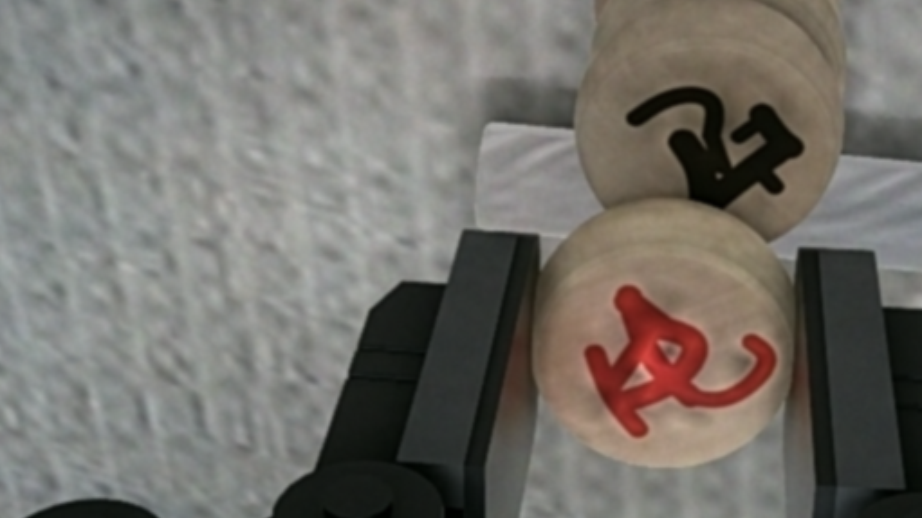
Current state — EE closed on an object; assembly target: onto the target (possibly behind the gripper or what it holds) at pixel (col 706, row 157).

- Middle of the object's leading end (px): (666, 302)
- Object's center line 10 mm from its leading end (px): (661, 359)
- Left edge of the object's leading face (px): (541, 292)
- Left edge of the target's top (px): (579, 147)
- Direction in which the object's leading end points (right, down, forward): [0.06, -0.47, 0.88]
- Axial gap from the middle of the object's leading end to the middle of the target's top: 3.8 mm
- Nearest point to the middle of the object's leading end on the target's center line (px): (705, 179)
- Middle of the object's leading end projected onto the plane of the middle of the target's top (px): (668, 279)
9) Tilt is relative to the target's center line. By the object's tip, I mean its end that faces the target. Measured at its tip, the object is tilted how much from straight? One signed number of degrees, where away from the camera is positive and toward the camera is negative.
+5°
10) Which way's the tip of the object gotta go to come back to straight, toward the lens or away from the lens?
Toward
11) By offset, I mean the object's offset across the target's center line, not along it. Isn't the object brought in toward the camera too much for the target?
No
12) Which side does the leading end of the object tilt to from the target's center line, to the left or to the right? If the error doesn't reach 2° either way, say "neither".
neither
